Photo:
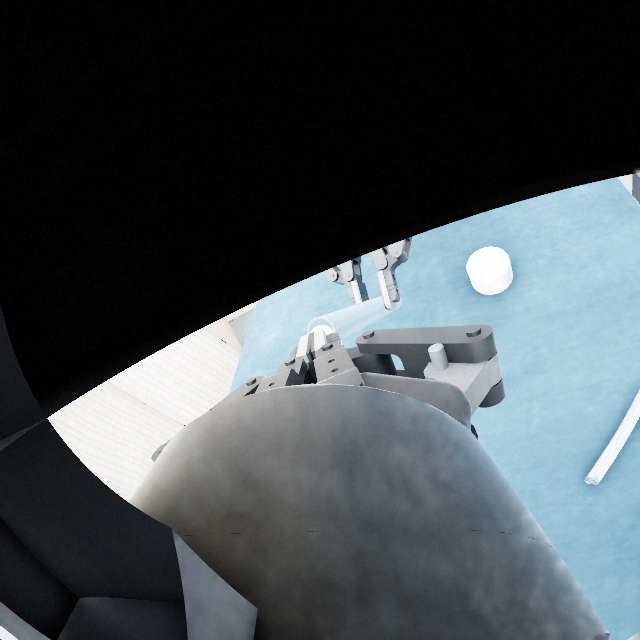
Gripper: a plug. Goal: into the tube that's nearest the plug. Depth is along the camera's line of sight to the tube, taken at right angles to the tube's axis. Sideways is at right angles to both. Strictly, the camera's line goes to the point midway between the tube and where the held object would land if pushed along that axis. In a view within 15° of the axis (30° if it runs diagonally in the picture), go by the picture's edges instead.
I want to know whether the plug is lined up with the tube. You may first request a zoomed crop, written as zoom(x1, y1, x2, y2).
zoom(270, 280, 370, 380)
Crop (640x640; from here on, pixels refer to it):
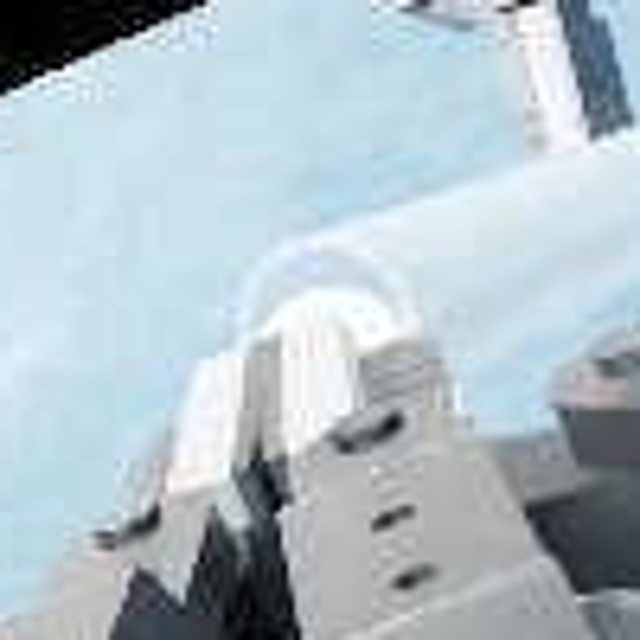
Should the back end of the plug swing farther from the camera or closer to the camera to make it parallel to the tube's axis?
farther
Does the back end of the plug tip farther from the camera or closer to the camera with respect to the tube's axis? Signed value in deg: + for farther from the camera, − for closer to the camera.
-22
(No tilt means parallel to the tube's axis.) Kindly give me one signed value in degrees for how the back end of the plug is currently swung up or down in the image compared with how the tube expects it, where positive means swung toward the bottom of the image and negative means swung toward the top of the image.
+17°
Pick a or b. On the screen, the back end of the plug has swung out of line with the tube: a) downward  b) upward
a
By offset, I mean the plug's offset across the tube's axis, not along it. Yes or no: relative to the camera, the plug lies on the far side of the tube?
No
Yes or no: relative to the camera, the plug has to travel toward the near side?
No
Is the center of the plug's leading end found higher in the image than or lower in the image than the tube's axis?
lower
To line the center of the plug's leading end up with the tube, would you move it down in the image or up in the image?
up
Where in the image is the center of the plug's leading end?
(333, 358)
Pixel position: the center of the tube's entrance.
(327, 336)
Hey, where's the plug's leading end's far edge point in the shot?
(268, 394)
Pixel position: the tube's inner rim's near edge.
(401, 304)
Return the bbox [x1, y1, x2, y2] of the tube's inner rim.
[250, 248, 407, 423]
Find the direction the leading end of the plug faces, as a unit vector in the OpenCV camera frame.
[0.00, -0.27, 0.96]
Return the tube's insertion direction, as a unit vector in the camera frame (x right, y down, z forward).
[0.45, -0.15, 0.88]
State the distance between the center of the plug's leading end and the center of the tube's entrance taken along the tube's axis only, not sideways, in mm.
5.8 mm
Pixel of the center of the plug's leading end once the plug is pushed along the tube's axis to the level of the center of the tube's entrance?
(358, 347)
